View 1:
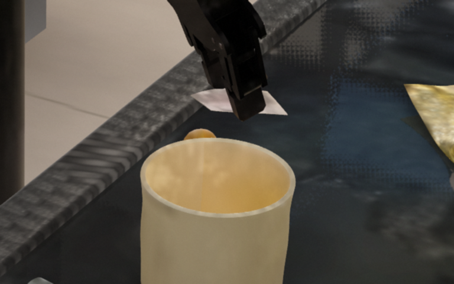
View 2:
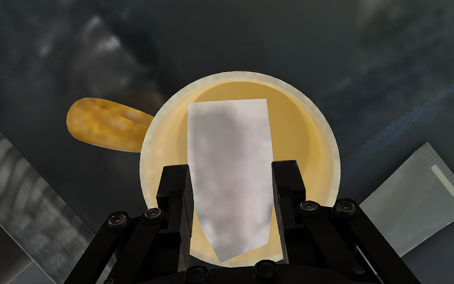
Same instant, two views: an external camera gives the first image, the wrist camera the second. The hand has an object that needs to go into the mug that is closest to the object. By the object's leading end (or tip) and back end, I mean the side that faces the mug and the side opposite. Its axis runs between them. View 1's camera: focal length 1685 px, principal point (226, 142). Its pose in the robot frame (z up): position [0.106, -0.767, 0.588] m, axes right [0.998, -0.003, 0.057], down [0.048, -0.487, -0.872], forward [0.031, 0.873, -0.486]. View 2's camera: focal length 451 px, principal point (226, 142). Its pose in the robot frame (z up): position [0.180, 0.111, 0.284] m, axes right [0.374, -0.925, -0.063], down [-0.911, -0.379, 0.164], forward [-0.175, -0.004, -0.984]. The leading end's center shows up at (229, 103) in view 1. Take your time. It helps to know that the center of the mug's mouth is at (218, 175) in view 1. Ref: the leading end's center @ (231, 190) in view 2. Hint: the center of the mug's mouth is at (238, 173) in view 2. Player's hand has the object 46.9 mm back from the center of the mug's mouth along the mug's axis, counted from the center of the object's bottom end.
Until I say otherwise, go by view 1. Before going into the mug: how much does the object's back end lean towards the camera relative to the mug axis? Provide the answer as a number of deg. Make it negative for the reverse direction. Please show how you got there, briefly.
If it were straight, the object would be seen about 62° from end-on
It's seen about 67° from end-on
Its back end leans 67 - 62 = 5° away from the camera, so its leading end points towards the camera
So: -5
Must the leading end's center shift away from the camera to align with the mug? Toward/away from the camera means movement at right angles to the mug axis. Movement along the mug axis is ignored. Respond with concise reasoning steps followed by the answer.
View 1: leading end at (229, 103), mug at (218, 175)
View 2: leading end at (231, 190), mug at (238, 173)
Let g be the gap along the axis, d the offset away from view 1's camera, and s the offset to the right in view 1
s ≈ 4.1 mm
In view 1 it looks 41.9 mm out along the axis: 0.86 g + 0.5 d = 41.9
In view 2 it looks -1.5 mm across the axis (right is positive): -0.97 d + 0.26 s = -1.5
Solving: g = 47.2 mm, d = 2.6 mm
So: no
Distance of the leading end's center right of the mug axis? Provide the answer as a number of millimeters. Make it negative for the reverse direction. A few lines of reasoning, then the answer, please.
Leading end at (229, 103), mug at (218, 175)
Gap along the axis ≈ 46.9 mm
Pushed straight in, it lands at (225, 173)
Its miss has a component of 6.9 px right
Scale that way ≈ 1.68 px/mm
Offset = 6.9 / 1.68 = 4.1 mm
So: 4.1
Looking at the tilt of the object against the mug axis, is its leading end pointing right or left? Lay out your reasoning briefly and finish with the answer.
Leading end at (229, 103)
10 mm back along its center line: (235, 88)
If it were straight, that would be at (230, 88)
The difference has a component of 4.5 px right
At about 1.72 px/mm, that's 4.5 / 1.72 = 2.6 mm
Its back end leans asin(2.6 / 10) = 15° that way, so its leading end points left
So: left
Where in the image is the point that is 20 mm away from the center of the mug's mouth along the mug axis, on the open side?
(220, 145)
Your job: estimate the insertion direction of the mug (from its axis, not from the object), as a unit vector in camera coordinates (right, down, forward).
[-0.06, 0.87, 0.49]
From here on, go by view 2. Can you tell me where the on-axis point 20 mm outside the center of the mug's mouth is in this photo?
(236, 184)
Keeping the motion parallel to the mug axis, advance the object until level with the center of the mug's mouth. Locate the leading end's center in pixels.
(236, 163)
